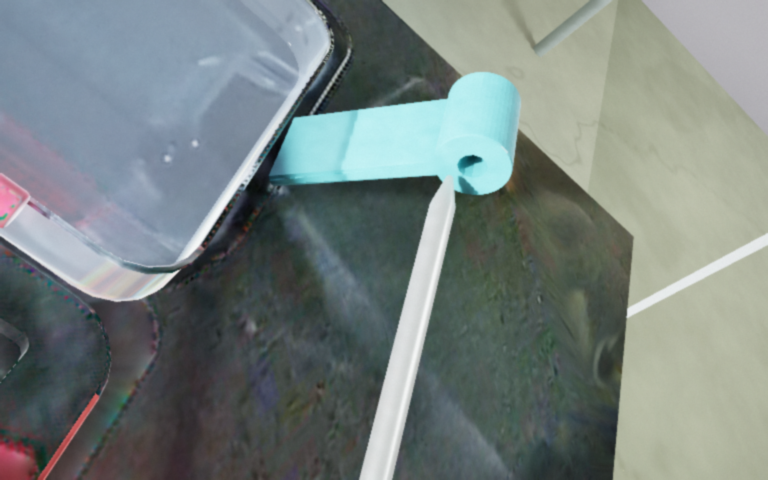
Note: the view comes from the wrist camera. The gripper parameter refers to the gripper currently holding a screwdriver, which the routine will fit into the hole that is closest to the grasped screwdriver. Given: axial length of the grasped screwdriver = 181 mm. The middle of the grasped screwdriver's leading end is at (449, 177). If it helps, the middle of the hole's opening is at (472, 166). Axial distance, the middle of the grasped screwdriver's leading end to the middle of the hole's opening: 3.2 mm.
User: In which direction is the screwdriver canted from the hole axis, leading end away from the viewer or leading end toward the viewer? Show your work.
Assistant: If it were straight, the screwdriver would be seen about 43° from end-on
It's seen about 52° from end-on
Its back end leans 52 - 43 = 9° away from the viewer, so its leading end points toward the viewer
Answer: Toward
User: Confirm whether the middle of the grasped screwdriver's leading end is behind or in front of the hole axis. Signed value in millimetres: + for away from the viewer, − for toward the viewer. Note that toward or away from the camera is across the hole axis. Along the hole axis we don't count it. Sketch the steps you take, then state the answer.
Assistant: Leading end at (449, 177), hole at (472, 166)
Gap along the axis ≈ 3.2 mm
Pushed straight in, it lands at (451, 167)
Its miss has a component of 4.9 px away from the viewer
Scale that way ≈ 3.34 px/mm
Offset = 4.9 / 3.34 = 1.5 mm
Answer: 1.5
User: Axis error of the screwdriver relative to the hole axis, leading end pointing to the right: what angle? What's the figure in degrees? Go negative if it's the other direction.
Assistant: 2
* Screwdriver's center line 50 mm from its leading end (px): (396, 384)
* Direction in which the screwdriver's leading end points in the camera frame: [0.24, -0.81, 0.53]
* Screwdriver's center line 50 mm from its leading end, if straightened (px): (410, 367)
